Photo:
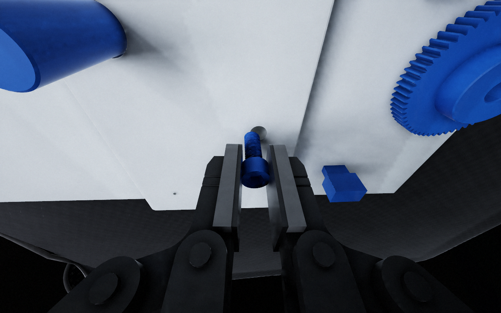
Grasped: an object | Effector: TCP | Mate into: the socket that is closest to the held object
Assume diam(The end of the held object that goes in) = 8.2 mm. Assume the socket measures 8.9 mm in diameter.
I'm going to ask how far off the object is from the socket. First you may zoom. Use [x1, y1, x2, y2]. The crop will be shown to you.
[200, 90, 300, 190]
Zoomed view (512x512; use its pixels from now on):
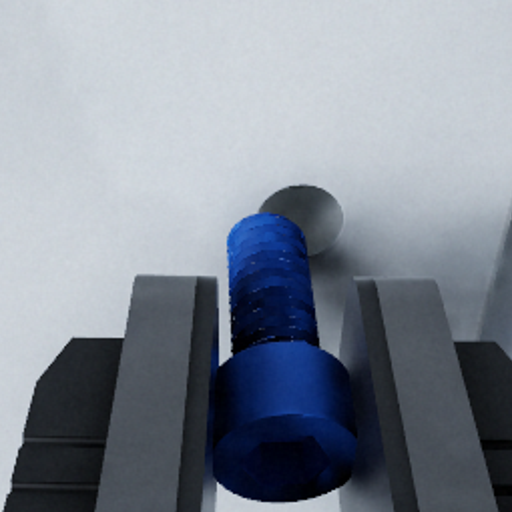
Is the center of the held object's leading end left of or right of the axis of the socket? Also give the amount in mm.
Left, 3.8 mm
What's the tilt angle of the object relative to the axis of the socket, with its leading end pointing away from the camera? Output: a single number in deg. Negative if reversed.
-5
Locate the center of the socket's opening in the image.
(300, 222)
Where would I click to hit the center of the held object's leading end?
(266, 241)
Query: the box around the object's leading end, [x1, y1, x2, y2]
[226, 210, 305, 271]
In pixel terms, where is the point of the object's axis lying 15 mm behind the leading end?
(275, 346)
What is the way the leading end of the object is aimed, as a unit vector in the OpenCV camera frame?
[-0.05, -0.73, 0.69]
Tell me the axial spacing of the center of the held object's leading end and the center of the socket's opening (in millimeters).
1.7 mm
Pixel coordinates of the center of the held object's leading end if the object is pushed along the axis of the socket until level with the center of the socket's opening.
(265, 232)
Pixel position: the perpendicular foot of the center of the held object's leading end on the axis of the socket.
(301, 232)
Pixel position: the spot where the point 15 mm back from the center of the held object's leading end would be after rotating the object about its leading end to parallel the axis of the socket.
(274, 336)
